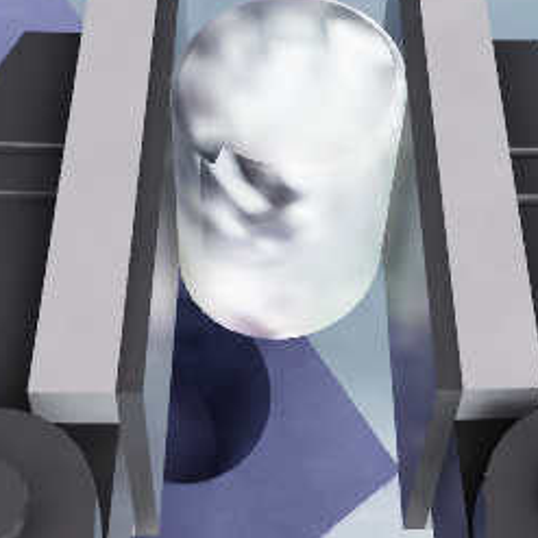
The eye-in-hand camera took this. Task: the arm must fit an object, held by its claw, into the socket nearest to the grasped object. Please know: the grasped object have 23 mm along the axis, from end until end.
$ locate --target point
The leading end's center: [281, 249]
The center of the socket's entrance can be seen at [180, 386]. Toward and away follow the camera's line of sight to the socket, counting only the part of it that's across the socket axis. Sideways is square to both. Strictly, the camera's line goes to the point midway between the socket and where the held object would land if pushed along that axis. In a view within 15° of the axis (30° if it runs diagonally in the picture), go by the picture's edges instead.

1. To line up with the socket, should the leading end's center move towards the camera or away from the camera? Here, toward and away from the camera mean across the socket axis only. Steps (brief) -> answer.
Leading end at [281, 249], socket at [180, 386]
Gap along the axis ≈ 22.1 mm
Pushed straight in, it lands at [182, 357]
Its miss has a component of 22.3 px away from the camera
Scale that way ≈ 9.52 px/mm
Offset = 22.3 / 9.52 = 2.3 mm
Final answer: Towards
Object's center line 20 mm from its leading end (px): [290, 104]
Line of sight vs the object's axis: 31 degrees
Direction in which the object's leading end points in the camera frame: [-0.10, 0.65, 0.75]
